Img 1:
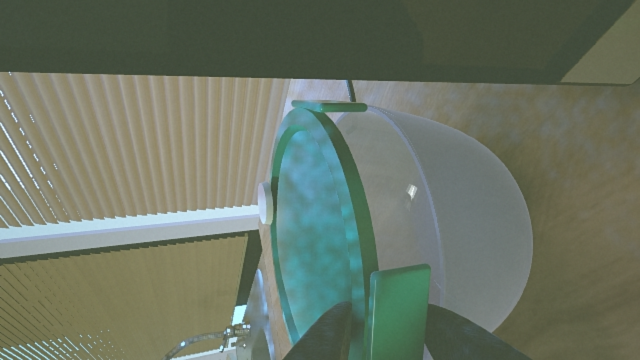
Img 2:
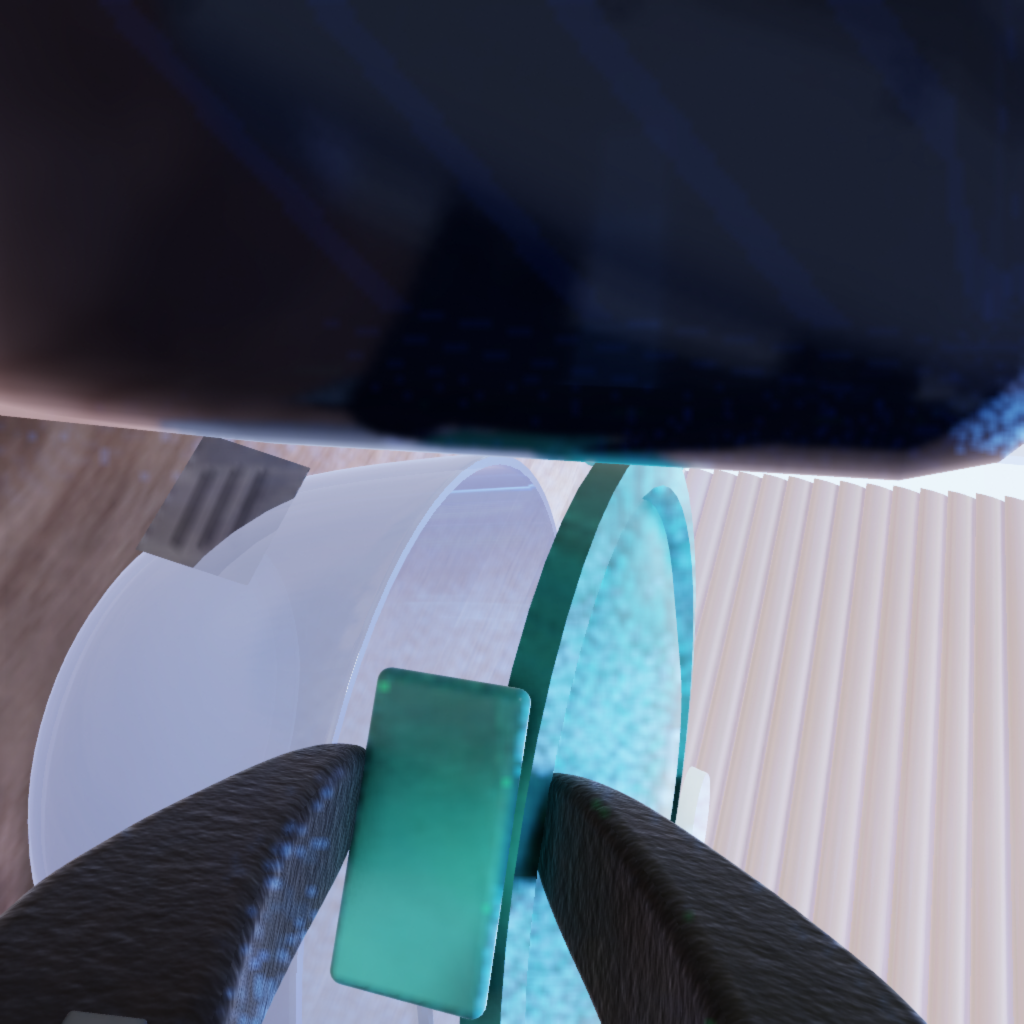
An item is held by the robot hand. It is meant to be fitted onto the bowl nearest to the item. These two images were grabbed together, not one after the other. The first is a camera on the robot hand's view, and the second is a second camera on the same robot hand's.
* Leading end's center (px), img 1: (343, 243)
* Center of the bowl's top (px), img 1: (359, 239)
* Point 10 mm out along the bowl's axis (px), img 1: (341, 242)
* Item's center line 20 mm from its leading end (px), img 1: (308, 248)
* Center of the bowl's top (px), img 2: (469, 798)
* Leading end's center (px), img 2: (510, 783)
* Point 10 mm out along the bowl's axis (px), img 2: (517, 808)
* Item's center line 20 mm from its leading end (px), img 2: (605, 801)
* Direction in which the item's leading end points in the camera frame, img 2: [-0.94, -0.11, 0.32]
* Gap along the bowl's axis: 6 mm
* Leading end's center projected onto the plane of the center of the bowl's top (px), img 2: (482, 777)
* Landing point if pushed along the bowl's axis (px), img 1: (354, 242)
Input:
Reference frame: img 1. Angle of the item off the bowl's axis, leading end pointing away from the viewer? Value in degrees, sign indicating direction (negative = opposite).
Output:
1
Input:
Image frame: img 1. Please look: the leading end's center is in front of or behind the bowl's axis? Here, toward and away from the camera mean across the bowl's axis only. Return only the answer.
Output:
Behind
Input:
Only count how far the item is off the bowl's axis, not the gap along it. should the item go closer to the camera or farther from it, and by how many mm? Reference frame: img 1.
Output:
closer to the camera, 7 mm
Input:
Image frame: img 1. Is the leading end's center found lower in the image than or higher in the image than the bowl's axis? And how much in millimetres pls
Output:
Lower, 1 mm
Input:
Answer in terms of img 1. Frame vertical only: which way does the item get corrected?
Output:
Toward the top
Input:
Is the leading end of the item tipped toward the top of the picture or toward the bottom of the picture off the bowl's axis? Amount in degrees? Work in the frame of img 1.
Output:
0°
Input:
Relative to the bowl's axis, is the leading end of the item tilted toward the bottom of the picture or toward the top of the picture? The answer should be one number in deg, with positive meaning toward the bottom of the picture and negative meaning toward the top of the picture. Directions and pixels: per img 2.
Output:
0
